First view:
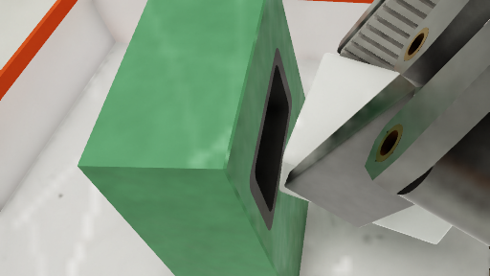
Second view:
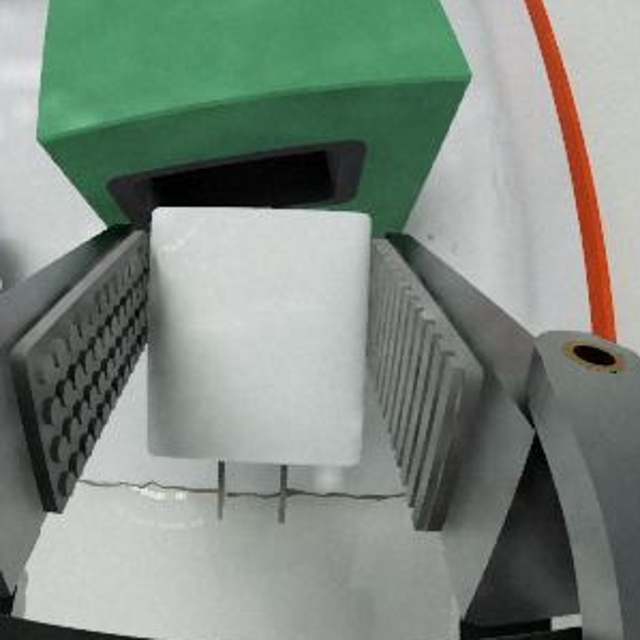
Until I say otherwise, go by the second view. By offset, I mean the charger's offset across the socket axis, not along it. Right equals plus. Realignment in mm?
-3.7 mm
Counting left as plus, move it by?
3.7 mm
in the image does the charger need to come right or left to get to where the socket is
left
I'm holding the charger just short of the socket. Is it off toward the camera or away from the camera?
It's off toward the camera.
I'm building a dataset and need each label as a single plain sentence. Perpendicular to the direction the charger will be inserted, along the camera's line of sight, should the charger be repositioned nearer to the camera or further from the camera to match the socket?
It should be repositioned further from the camera.
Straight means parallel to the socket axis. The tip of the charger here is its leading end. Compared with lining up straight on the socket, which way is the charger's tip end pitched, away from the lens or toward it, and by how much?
Toward the lens, 15°
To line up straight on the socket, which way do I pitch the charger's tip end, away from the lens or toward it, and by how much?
Away from the lens, 15°
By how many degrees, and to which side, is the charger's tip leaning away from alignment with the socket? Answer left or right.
10 degrees, right
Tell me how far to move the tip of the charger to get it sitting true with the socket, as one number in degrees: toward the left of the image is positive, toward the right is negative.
10°
